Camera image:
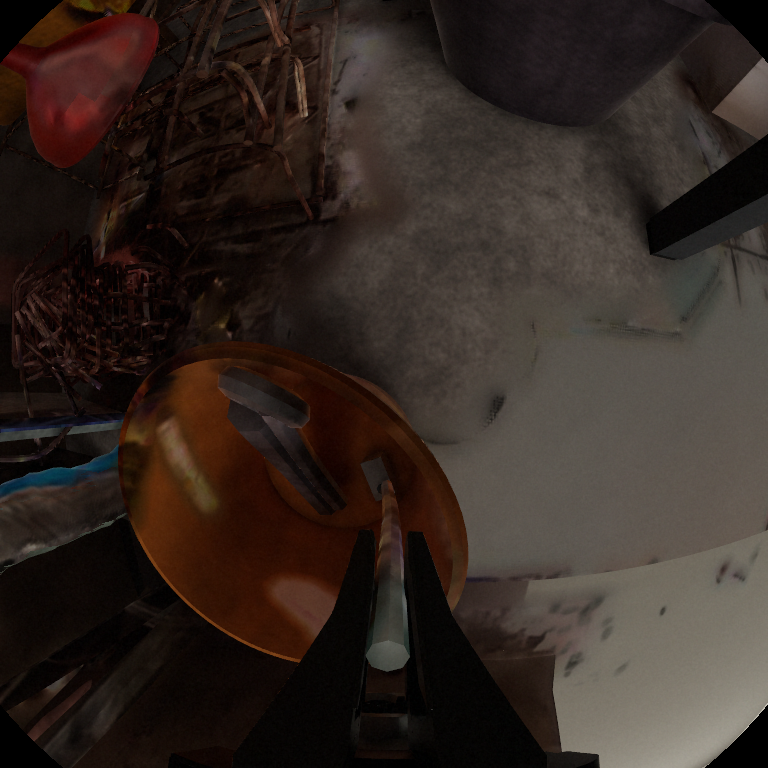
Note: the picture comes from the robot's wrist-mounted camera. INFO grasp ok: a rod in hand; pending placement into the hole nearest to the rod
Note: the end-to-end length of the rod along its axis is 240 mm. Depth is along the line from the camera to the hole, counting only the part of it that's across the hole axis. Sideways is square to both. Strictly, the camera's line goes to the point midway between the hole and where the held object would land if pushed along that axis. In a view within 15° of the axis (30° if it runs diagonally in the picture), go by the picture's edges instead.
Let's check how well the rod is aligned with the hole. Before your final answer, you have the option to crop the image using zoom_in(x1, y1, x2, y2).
zoom_in(330, 440, 430, 540)
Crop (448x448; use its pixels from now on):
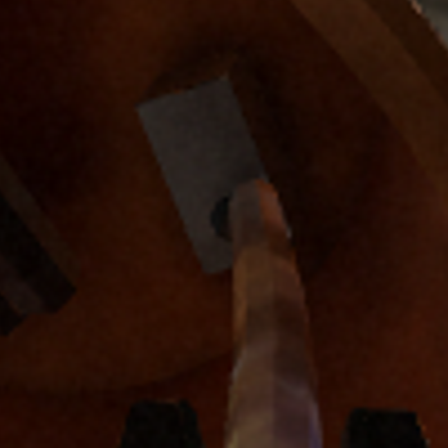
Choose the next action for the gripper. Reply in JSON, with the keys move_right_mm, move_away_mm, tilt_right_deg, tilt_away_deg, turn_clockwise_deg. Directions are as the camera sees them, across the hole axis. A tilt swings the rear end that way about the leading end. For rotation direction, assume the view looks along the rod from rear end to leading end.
{"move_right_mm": -2.0, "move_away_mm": 6.2, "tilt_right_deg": -4, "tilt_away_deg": 11, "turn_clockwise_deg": 0}
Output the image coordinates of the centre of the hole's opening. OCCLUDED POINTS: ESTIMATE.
[237, 219]
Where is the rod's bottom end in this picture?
[254, 203]
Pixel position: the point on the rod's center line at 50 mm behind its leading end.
[255, 255]
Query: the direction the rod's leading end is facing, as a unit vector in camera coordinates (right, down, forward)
[0.01, 0.12, 0.99]
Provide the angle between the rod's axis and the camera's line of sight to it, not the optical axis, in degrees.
10 degrees
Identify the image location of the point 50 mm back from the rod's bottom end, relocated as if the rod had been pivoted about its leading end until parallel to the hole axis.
[217, 299]
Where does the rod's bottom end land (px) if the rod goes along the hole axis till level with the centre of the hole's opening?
[257, 197]
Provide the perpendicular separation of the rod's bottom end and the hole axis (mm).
6.5 mm
